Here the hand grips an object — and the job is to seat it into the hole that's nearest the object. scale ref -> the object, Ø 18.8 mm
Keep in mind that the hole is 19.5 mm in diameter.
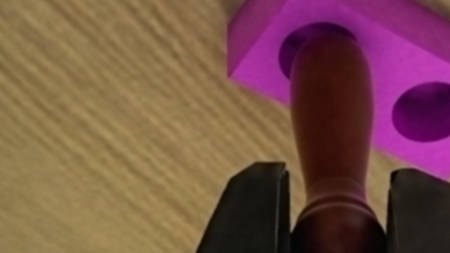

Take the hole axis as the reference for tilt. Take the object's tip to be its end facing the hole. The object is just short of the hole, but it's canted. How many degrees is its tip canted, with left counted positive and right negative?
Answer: -3°
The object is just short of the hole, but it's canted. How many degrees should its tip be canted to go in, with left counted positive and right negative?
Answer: +3°
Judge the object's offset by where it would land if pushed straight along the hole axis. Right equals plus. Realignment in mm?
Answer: -2.2 mm
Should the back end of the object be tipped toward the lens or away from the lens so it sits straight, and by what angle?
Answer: Away from the lens, 4°
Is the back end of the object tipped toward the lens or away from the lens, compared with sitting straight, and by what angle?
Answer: Toward the lens, 4°
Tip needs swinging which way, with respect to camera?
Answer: Toward the camera.
